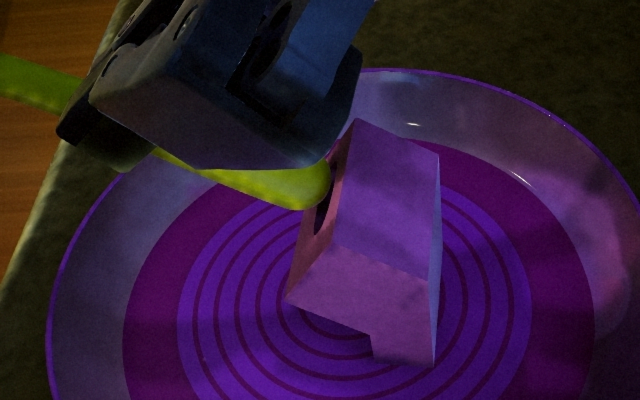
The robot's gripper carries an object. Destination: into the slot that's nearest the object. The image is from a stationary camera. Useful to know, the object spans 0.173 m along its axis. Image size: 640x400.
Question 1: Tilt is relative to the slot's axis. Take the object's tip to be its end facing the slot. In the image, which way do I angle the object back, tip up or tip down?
Tip down
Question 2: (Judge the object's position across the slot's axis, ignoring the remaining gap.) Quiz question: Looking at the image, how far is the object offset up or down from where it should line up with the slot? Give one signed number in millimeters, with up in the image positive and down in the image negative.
+3 mm
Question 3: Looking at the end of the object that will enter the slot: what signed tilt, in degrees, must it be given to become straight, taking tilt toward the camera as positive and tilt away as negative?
-6°
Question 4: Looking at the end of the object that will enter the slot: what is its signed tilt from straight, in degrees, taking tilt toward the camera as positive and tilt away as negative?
6°
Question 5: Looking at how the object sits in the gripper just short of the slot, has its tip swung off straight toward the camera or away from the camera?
Its tip has swung 6° toward the camera.
